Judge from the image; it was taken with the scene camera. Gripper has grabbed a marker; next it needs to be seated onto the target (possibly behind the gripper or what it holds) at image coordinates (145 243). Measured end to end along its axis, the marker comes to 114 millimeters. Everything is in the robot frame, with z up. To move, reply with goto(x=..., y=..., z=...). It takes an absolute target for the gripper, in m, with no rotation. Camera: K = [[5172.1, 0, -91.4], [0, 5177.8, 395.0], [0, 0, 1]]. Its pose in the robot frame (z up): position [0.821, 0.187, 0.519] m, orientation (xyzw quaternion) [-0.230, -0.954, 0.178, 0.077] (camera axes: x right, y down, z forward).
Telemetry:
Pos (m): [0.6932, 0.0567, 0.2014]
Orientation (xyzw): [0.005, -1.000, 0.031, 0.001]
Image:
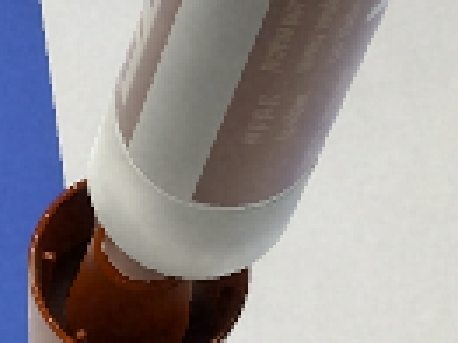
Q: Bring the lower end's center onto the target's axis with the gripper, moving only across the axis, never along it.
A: goto(x=0.6983, y=0.0588, z=0.2014)
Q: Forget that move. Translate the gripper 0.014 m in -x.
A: goto(x=0.6792, y=0.0567, z=0.2014)
